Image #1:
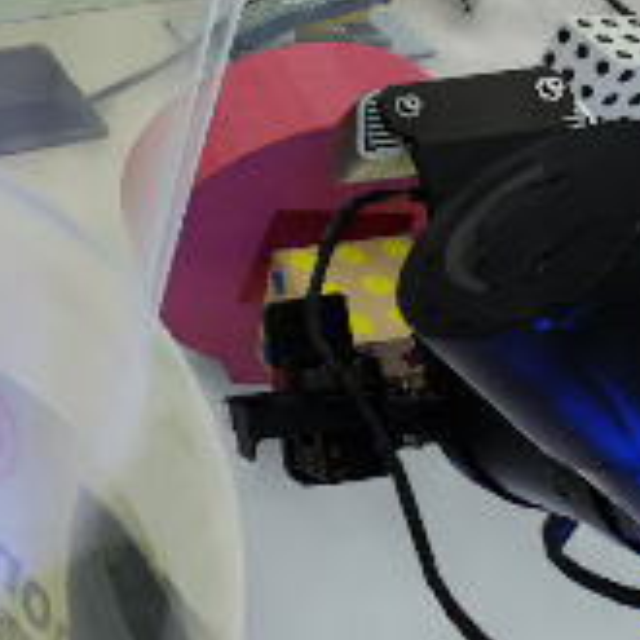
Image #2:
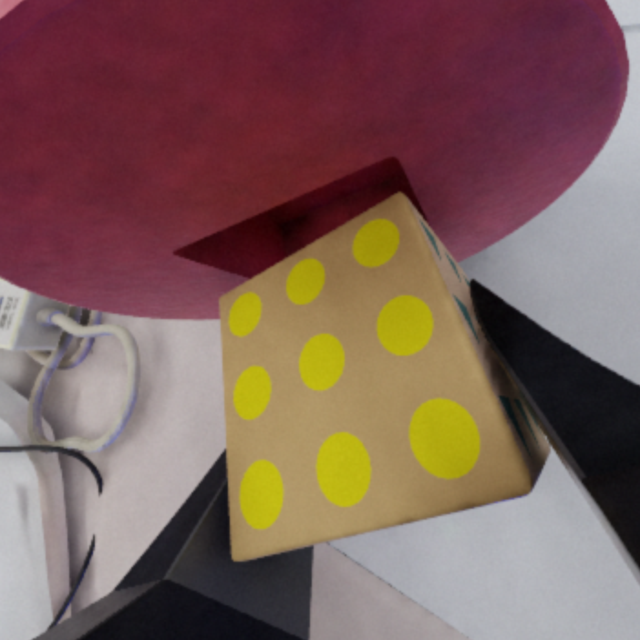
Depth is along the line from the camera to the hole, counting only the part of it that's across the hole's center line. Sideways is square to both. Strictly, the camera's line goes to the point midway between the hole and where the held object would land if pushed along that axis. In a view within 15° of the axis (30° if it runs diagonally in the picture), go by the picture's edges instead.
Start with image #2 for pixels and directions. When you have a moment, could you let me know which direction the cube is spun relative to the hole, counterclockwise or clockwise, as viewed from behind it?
Counterclockwise
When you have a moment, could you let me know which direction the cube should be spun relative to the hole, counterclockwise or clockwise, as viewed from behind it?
Clockwise
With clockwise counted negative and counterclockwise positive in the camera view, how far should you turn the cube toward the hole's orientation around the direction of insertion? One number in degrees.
-6.6°
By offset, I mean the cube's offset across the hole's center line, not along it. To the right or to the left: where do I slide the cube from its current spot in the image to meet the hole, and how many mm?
To the left, 6 mm
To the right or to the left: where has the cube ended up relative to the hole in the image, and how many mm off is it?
To the right, 6 mm
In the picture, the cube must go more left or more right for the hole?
More left
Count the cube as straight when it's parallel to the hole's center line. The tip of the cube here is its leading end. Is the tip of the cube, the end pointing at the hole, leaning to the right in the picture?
No
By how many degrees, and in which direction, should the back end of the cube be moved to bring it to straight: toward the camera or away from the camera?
11.4°, away from the camera
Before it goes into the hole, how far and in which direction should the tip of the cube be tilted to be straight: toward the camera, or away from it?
11.4° toward the camera
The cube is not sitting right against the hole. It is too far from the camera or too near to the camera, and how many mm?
Too far from the camera, by 9 mm.
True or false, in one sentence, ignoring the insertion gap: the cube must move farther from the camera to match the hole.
False, it must not move farther from the camera.
